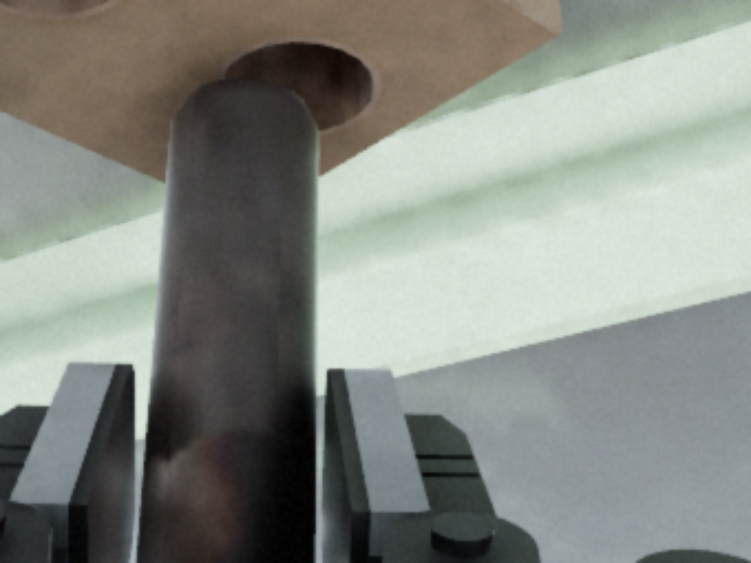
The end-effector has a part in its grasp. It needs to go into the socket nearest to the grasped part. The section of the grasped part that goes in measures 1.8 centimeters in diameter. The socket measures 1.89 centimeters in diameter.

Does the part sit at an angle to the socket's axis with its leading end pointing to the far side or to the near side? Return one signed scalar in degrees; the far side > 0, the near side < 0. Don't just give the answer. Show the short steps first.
Leading end at [245, 110]
50 mm back along its center line: [227, 521]
If it were straight, that would be at [242, 510]
The difference has a component of 13.5 px to the far side
At about 3.27 px/mm, that's 13.5 / 3.27 = 4.1 mm
Its rear end leans asin(4.1 / 50) = 5° that way, so its leading end points to the near side
Final answer: -5

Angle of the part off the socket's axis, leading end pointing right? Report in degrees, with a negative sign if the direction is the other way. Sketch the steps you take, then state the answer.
Leading end at [245, 110]
50 mm back along its center line: [227, 521]
If it were straight, that would be at [242, 510]
The difference has a component of 16.5 px left
At about 9.64 px/mm, that's 16.5 / 9.64 = 1.7 mm
Its rear end leans asin(1.7 / 50) = 2° that way, so its leading end points right
Final answer: 2

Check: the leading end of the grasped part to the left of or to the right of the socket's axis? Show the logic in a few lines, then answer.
Leading end at [245, 110], socket at [296, 89]
Gap along the axis ≈ 3.4 mm
Pushed straight in, it lands at [245, 87]
Its miss has a component of 51.5 px left
Scale that way ≈ 8.17 px/mm
Offset = 51.5 / 8.17 = 6.3 mm
Final answer: left
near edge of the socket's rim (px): [297, 42]
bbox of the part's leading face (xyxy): [177, 75, 312, 142]
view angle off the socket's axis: 54 deg
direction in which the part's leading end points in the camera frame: [0.03, -0.88, 0.47]
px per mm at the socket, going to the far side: 4.8
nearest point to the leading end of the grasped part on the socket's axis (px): [297, 112]
